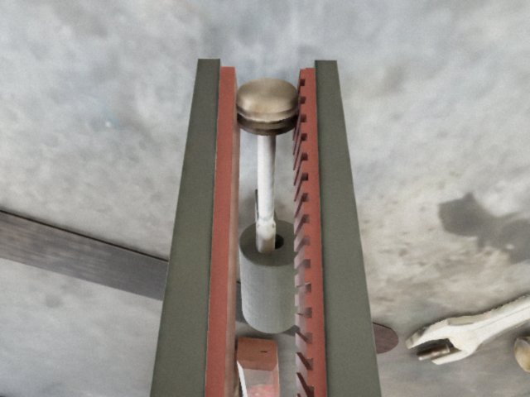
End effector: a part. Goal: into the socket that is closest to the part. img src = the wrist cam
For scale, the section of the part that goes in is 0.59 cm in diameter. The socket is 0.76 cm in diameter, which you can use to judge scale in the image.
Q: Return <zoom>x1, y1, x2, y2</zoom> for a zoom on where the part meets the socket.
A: <zoom>180, 140, 330, 290</zoom>
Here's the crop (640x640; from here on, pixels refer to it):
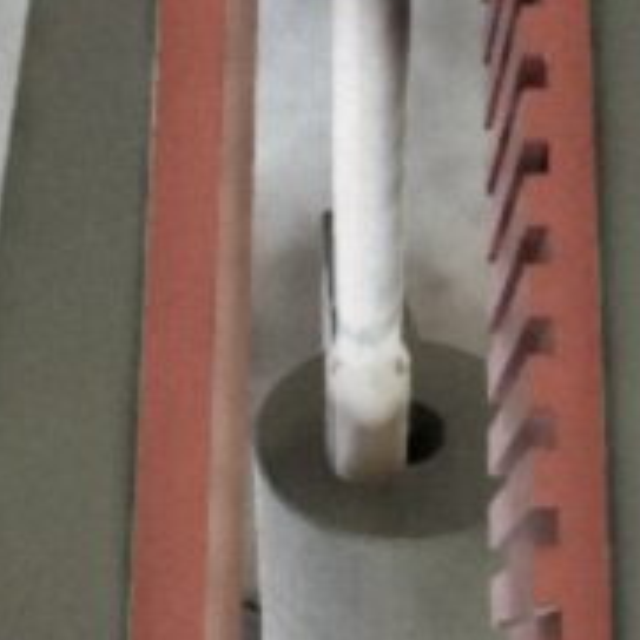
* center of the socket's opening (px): [399, 431]
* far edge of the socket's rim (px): [399, 398]
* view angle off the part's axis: 38°
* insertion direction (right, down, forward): [-0.01, 0.80, 0.60]
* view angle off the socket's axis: 46°
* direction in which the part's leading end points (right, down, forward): [0.00, 0.72, 0.70]
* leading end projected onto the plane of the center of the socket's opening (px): [367, 469]
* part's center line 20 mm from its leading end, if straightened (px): [369, 247]

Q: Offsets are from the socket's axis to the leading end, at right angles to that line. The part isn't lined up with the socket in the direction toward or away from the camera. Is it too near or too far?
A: Too near

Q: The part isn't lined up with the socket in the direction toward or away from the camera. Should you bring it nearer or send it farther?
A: Farther

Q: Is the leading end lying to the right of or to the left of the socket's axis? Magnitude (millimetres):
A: 2.5 mm left

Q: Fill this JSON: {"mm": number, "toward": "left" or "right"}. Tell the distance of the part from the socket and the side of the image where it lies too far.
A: {"mm": 2.5, "toward": "left"}

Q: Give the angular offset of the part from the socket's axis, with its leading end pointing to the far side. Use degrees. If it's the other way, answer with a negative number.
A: 7

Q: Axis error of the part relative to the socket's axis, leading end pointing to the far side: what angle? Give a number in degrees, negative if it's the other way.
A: 7
